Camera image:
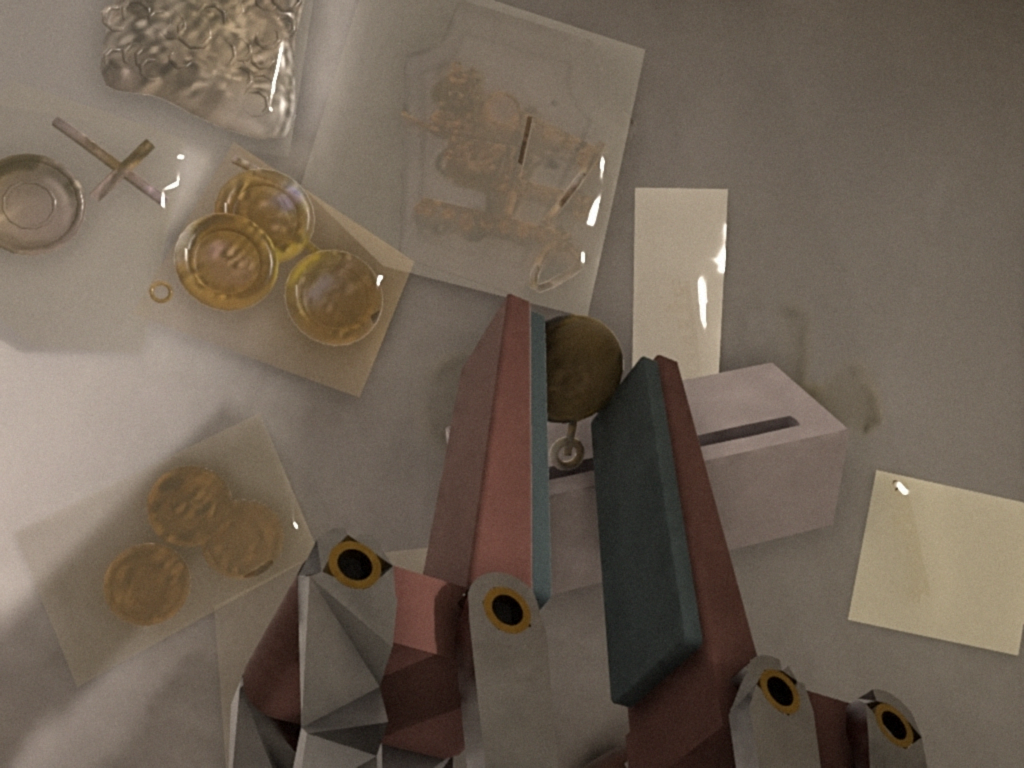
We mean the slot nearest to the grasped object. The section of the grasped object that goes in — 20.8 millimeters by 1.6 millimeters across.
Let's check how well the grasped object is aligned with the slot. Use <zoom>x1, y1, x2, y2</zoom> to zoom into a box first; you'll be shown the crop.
<zoom>430, 300, 690, 560</zoom>
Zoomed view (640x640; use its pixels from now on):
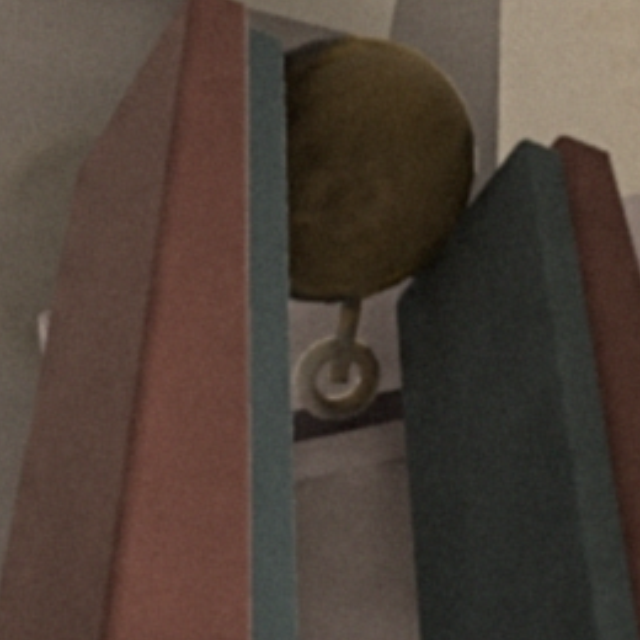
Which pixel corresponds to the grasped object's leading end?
x=336, y=417
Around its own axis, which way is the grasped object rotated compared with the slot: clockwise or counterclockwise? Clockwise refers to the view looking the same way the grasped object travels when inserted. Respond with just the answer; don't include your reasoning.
Clockwise
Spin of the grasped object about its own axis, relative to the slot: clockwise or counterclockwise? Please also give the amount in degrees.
9.1° clockwise
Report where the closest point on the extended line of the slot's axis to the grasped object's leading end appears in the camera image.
x=344, y=413
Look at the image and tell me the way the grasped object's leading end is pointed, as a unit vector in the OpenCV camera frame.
[0.01, 0.92, 0.40]
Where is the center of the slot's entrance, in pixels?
x=344, y=415
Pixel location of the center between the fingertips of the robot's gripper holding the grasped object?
x=342, y=191
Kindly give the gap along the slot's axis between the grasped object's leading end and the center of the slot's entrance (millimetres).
0.2
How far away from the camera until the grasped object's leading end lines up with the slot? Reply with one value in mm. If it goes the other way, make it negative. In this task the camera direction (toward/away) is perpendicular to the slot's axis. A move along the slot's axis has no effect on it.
+0.4
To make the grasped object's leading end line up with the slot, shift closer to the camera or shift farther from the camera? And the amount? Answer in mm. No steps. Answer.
0.4 mm farther
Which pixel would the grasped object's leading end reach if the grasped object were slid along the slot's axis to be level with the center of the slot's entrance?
x=336, y=418
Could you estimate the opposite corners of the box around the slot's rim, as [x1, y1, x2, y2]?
[203, 374, 484, 458]
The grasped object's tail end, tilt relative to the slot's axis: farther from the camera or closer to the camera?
Farther
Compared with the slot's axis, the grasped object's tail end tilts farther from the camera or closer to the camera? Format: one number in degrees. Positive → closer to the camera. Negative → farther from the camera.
-7.1
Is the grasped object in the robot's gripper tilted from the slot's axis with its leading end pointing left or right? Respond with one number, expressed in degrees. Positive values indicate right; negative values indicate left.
-0.9
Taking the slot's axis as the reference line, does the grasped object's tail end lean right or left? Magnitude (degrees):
0.9° right
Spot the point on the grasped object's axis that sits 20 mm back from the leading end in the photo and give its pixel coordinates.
x=339, y=182
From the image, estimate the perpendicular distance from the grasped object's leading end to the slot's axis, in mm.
0.8
